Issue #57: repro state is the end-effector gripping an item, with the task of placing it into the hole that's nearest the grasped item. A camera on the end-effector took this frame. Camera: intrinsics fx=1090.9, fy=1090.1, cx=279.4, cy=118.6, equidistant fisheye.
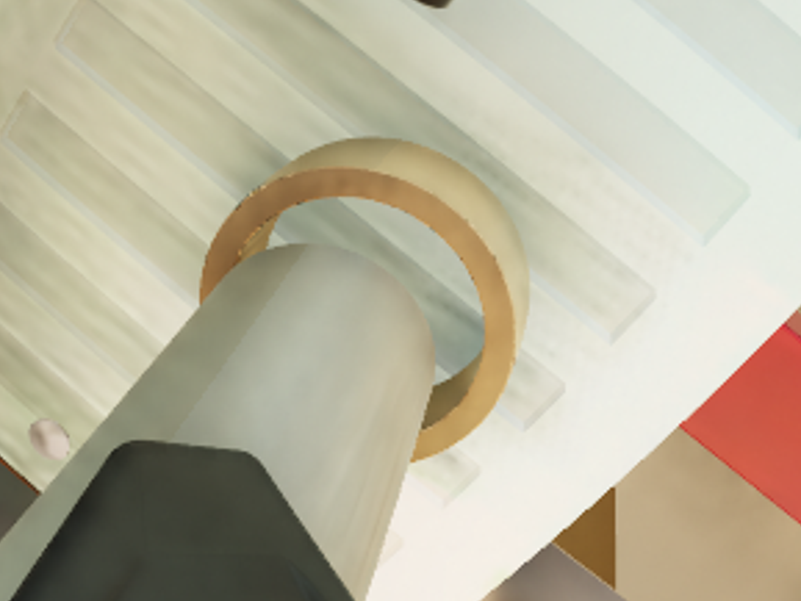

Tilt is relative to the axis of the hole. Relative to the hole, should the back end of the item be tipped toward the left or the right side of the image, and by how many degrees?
Toward the left side, 4 degrees
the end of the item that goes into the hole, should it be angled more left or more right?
right
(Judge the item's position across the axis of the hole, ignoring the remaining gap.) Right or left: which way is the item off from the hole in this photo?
It's off to the left.
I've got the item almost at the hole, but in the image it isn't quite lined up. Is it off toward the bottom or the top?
bottom
